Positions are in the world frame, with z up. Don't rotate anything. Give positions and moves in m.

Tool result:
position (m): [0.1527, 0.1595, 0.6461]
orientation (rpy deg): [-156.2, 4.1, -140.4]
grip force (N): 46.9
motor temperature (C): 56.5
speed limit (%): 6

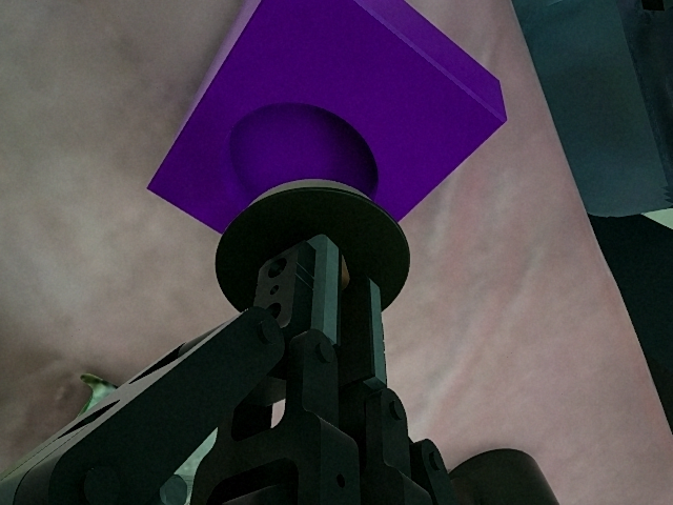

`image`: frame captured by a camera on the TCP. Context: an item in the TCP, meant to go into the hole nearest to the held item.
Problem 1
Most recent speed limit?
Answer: 6%
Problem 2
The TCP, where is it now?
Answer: [0.1527, 0.1595, 0.6461]
